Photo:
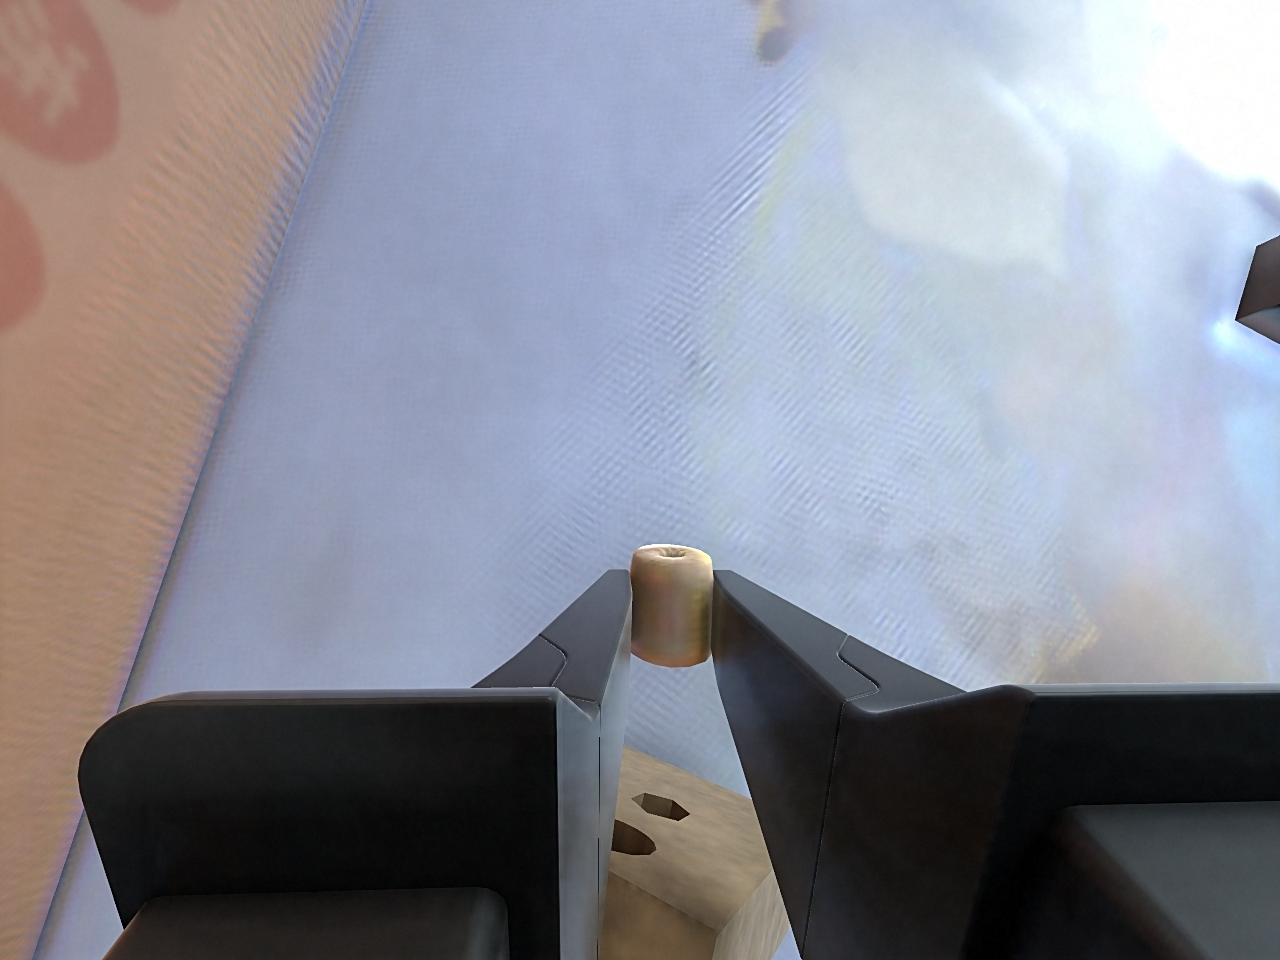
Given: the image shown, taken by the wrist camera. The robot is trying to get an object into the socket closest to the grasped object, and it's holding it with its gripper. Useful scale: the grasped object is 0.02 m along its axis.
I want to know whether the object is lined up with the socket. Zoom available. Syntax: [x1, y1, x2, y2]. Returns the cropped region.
[450, 520, 890, 960]
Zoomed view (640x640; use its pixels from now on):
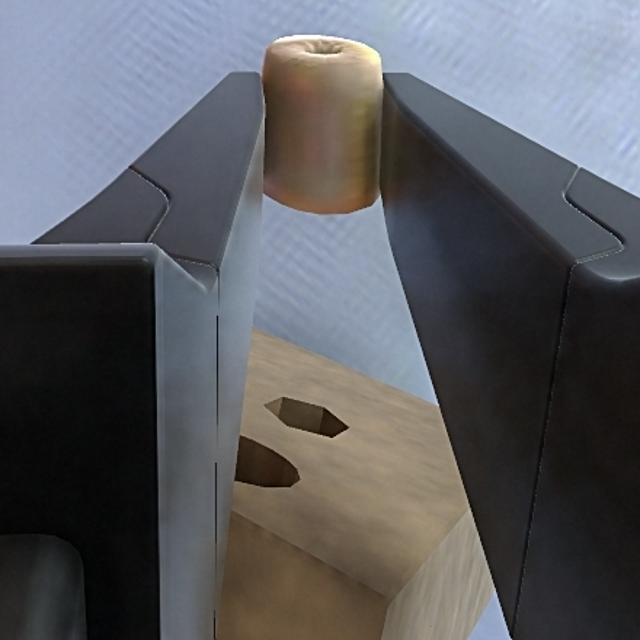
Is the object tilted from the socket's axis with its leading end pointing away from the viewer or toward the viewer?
away
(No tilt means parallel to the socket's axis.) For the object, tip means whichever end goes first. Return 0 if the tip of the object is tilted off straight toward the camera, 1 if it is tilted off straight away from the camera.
1
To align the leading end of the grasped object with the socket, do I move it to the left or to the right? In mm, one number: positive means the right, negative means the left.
-2
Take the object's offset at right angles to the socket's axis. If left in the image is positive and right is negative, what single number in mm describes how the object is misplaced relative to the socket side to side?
-2 mm
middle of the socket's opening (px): (231, 454)
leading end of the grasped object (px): (316, 189)
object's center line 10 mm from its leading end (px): (319, 119)
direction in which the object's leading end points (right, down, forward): [-0.03, 0.97, 0.26]
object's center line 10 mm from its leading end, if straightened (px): (334, 113)
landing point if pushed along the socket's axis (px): (251, 458)
